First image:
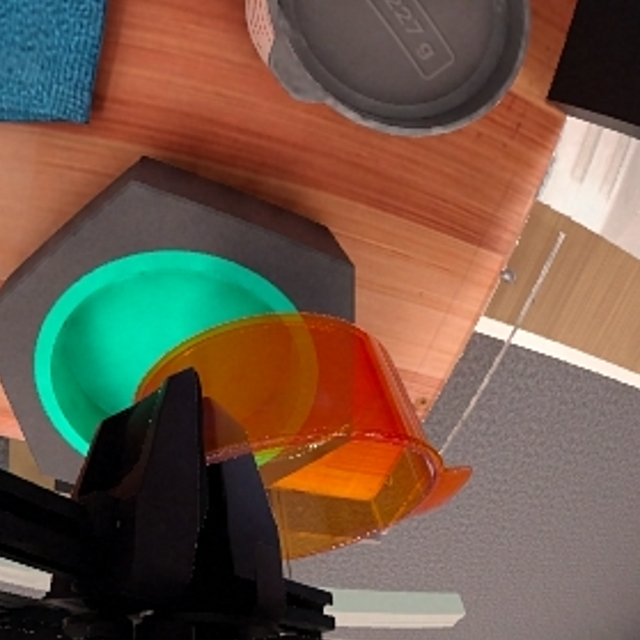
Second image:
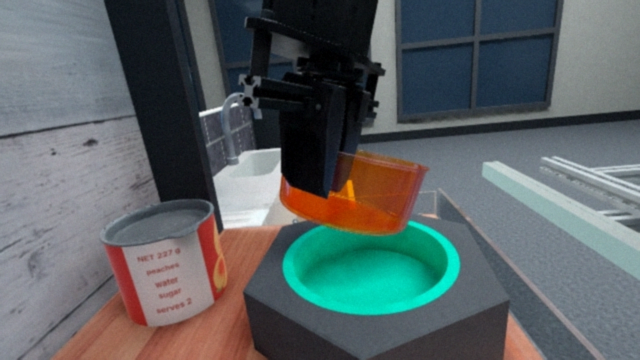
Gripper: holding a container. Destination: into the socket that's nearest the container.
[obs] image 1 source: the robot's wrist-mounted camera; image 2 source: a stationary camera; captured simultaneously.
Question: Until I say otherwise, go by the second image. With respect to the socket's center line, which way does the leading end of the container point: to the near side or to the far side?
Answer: Near side
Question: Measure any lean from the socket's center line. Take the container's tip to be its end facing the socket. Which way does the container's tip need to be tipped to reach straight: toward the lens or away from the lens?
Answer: Away from the lens, by 10.3°.
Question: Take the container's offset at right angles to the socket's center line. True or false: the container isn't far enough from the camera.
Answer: False
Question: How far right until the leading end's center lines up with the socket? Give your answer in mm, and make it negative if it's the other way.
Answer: 13
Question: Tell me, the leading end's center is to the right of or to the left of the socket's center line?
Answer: Left
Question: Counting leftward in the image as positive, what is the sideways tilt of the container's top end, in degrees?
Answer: -16.9°
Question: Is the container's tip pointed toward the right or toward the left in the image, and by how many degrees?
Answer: Toward the left, 16.9°
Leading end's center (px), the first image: (263, 395)
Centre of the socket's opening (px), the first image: (175, 386)
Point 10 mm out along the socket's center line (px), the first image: (174, 405)
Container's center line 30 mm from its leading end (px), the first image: (280, 487)
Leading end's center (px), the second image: (341, 213)
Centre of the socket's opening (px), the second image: (367, 252)
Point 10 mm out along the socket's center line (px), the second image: (366, 236)
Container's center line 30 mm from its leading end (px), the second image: (352, 165)
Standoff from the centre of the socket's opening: 14 mm
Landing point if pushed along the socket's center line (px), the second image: (343, 233)
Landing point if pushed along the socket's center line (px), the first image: (259, 370)
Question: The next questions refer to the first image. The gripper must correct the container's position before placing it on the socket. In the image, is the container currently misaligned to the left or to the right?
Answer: To the right
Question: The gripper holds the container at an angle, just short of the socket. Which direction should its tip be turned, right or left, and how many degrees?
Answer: Right, 3.6 degrees
